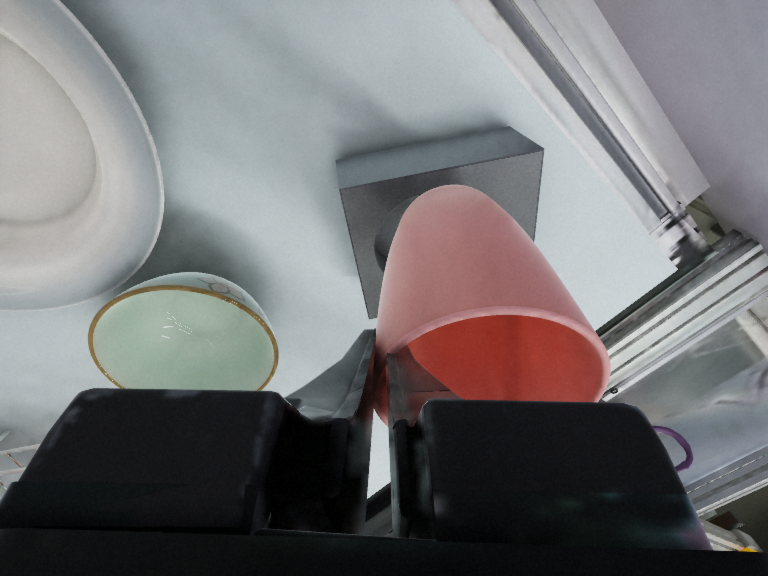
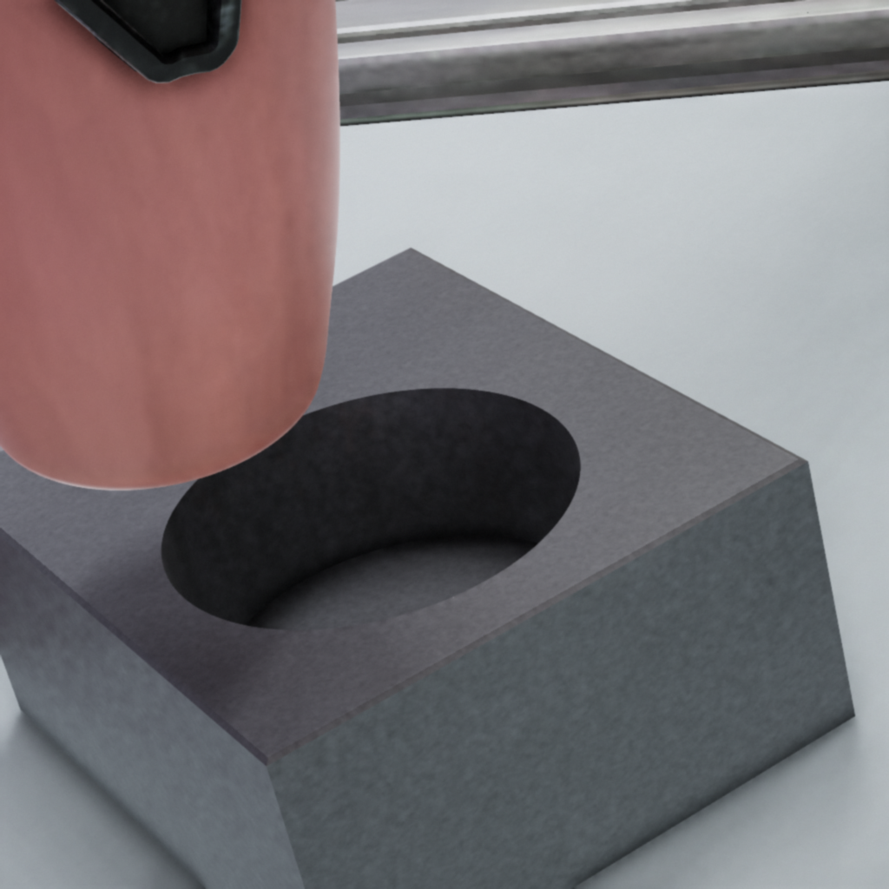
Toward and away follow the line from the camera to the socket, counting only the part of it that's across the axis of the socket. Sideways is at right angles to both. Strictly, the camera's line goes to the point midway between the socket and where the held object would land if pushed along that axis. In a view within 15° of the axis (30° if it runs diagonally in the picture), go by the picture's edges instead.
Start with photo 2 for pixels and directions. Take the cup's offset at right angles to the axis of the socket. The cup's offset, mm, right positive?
-28.2 mm
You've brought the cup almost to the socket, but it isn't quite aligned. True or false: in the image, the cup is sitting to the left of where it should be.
True
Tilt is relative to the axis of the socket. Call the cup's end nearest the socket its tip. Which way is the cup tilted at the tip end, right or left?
Left
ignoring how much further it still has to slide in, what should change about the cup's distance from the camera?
make it farther
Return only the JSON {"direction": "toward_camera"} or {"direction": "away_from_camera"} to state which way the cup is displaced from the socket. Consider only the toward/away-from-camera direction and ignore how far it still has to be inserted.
{"direction": "toward_camera"}
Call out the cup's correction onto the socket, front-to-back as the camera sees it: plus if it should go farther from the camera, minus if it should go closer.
+5.1 mm
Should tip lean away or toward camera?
toward
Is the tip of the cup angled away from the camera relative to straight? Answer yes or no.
yes
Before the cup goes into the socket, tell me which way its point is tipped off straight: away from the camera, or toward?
Away
